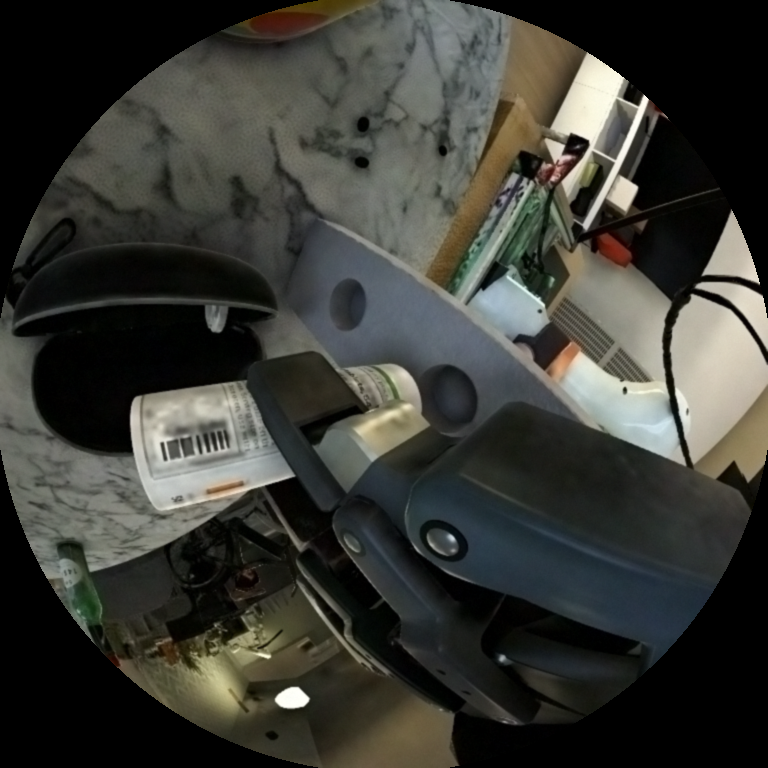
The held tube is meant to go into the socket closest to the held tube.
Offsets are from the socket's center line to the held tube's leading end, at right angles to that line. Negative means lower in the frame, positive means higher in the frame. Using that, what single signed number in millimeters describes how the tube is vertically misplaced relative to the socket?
+5.6 mm
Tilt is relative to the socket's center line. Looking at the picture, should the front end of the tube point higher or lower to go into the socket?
higher
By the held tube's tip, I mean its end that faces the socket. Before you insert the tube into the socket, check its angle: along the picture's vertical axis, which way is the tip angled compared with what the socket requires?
Down
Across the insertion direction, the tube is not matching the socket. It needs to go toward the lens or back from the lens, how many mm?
Toward the lens, 8.6 mm.
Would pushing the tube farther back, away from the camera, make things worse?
Yes
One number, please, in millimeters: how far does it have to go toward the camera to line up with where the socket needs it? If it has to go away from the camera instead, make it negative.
+8.6 mm
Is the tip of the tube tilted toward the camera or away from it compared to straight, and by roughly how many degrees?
Toward the camera, 7°
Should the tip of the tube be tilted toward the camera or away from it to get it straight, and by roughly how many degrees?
Away from the camera, 7°
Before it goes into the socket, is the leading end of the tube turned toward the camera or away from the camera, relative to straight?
toward
